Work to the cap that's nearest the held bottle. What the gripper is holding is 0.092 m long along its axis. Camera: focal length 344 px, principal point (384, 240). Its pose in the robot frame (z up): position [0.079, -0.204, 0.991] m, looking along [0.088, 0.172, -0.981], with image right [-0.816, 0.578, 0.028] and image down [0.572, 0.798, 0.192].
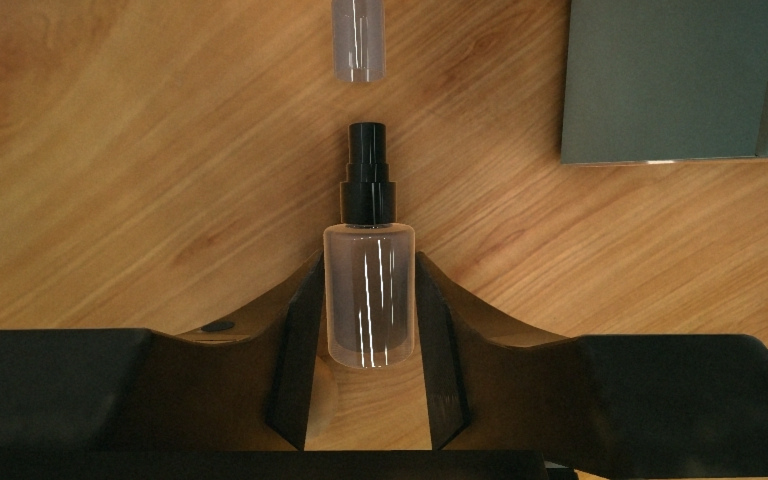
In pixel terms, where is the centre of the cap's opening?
(359, 75)
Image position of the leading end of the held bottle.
(367, 124)
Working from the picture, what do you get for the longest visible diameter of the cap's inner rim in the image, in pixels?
48 px
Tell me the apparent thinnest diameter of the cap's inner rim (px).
13 px
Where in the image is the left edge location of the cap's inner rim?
(335, 76)
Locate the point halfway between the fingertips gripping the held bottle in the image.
(370, 246)
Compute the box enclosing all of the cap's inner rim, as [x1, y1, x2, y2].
[335, 68, 383, 81]
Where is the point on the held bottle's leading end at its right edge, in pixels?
(386, 124)
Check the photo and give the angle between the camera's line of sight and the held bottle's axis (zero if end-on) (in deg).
81.4 degrees
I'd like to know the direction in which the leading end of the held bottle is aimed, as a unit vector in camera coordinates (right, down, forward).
[-0.01, -0.99, -0.17]
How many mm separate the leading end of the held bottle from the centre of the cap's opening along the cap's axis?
17 mm
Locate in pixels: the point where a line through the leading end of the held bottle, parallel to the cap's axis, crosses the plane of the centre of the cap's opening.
(366, 77)
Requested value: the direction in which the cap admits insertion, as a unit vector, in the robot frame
[-0.56, -0.83, 0.00]
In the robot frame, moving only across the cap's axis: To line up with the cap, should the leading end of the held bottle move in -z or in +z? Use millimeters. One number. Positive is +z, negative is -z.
3
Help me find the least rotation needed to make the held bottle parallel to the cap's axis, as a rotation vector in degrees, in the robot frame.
[-1, 1, 1]
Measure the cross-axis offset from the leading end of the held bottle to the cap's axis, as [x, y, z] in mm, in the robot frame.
[1.9, -1.3, 2.6]
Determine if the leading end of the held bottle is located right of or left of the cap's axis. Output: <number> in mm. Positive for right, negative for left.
2
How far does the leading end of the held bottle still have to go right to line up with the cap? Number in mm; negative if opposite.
-2
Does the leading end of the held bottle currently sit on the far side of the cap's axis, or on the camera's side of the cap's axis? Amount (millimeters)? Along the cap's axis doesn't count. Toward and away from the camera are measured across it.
far side, 3 mm
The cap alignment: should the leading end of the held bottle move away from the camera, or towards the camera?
towards
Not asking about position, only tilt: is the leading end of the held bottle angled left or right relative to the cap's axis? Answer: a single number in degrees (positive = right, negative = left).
0.6
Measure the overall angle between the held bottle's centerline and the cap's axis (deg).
1.4 degrees
